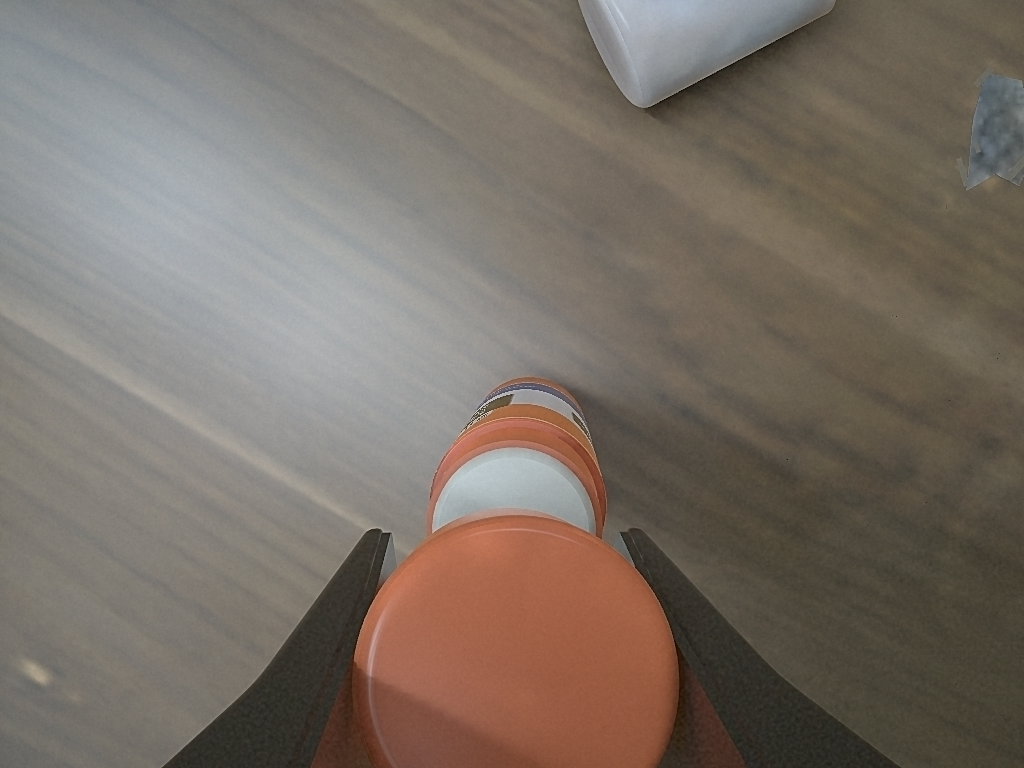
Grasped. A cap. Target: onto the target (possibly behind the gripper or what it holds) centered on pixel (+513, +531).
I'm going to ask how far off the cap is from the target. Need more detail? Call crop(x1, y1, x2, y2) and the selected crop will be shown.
crop(320, 328, 760, 768)
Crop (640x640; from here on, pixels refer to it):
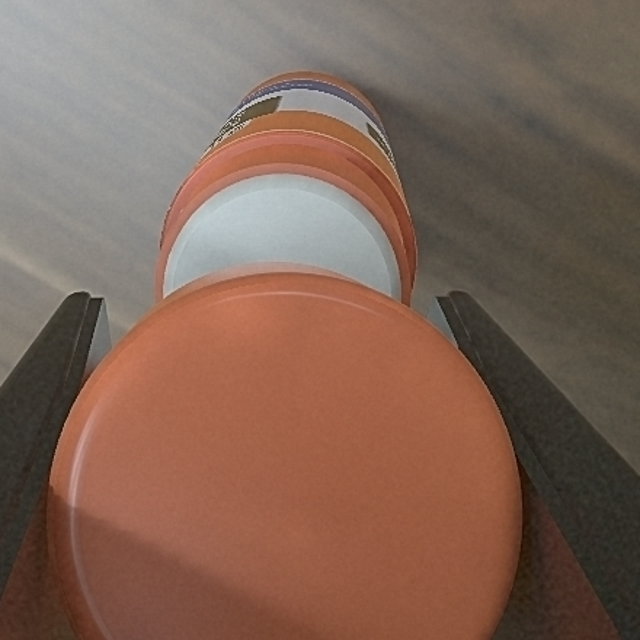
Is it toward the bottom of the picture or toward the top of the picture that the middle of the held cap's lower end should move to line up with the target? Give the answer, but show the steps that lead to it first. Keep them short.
Leading end at (274, 449), target at (281, 296)
Gap along the axis ≈ 30.3 mm
Pushed straight on, it lands at (288, 337)
Its miss has a component of 40.6 px toward the bottom of the picture
Scale that way ≈ 10.38 px/mm
Offset = 40.6 / 10.38 = 3.9 mm
Final answer: Up
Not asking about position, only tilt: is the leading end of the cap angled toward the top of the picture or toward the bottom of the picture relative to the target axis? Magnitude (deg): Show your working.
Leading end at (274, 449)
20 mm back along its center line: (284, 503)
If it were straight, that would be at (258, 569)
The difference has a component of 63.6 px toward the top of the picture
At about 16.48 px/mm, that's 63.6 / 16.48 = 3.9 mm
Its rear end leans asin(3.9 / 20) = 11° that way, so its leading end points toward the bottom of the picture
Final answer: Down, 11 deg
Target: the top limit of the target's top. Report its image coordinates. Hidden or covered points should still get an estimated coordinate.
(281, 177)
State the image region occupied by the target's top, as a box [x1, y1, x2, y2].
[162, 178, 400, 412]
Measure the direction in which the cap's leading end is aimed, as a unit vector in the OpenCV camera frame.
[-0.03, 0.11, 0.99]
